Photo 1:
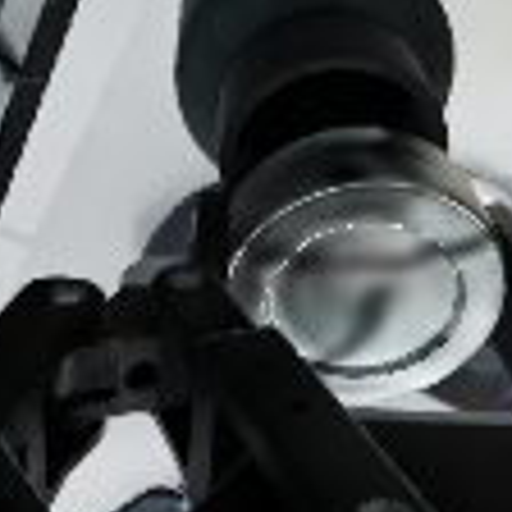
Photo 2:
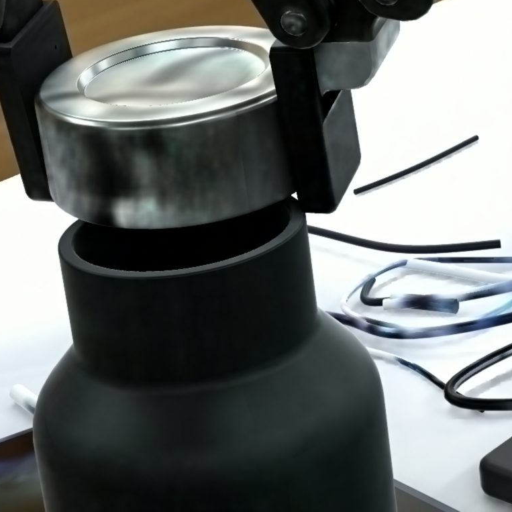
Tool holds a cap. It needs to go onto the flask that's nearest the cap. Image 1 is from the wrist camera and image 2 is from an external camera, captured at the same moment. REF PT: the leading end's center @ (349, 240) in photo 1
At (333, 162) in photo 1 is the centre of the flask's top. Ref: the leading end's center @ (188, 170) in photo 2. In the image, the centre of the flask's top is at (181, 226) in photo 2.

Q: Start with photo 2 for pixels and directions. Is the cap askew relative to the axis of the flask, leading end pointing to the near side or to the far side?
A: Far side

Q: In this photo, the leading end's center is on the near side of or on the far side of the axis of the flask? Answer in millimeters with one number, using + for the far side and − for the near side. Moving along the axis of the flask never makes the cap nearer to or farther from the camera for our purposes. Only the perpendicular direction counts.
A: 17.6

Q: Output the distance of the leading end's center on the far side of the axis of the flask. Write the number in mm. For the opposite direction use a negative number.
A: 17.6
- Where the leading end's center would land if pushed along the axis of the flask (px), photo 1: (346, 226)
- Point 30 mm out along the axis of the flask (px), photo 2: (160, 79)
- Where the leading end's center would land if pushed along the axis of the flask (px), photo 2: (191, 193)
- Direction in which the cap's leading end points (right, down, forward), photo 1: [0.01, -0.54, 0.84]
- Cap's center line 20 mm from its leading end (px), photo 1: (363, 299)
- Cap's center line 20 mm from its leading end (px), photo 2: (174, 78)
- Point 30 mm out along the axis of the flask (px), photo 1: (354, 252)

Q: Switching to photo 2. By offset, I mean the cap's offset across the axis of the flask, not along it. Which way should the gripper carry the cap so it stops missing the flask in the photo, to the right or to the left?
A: It should carry it to the left.

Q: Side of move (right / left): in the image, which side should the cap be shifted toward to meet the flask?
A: Left
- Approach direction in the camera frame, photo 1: [0.00, -0.59, 0.81]
